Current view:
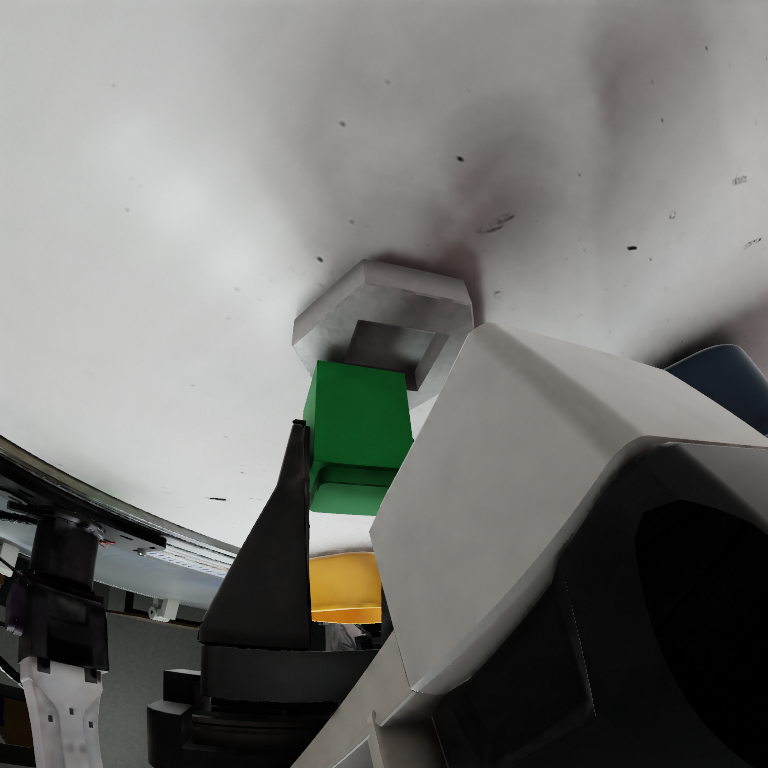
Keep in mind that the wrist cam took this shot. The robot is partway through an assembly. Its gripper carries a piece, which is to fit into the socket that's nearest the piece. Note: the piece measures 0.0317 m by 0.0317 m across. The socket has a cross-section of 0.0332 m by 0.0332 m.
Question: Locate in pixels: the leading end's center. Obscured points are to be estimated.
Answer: (350, 393)
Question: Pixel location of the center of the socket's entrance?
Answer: (391, 359)
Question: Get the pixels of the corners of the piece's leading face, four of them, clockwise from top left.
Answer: (317, 359), (404, 373), (378, 420), (303, 410)
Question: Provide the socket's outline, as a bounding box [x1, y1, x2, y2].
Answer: [337, 319, 450, 391]
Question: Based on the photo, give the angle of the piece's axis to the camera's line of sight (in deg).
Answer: 53°
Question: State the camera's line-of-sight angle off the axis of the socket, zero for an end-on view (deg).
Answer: 49°
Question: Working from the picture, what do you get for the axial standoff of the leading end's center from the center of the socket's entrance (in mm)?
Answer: 5.7 mm
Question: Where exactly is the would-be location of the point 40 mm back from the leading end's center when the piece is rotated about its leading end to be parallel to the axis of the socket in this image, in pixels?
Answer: (354, 491)
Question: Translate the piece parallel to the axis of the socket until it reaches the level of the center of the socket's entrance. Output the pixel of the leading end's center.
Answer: (350, 381)
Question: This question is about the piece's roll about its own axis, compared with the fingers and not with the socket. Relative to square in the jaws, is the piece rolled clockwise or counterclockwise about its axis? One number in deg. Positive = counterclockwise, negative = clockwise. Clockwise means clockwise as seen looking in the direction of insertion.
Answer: 0
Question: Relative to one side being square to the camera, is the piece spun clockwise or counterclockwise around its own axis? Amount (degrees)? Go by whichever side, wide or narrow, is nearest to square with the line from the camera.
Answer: clockwise, 15°
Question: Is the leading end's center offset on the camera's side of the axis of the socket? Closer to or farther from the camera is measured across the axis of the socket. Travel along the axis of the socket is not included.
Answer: no
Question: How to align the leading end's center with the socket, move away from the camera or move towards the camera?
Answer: towards
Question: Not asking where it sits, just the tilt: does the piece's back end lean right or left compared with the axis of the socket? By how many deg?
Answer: 0°
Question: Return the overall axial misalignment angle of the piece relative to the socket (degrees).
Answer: 0°
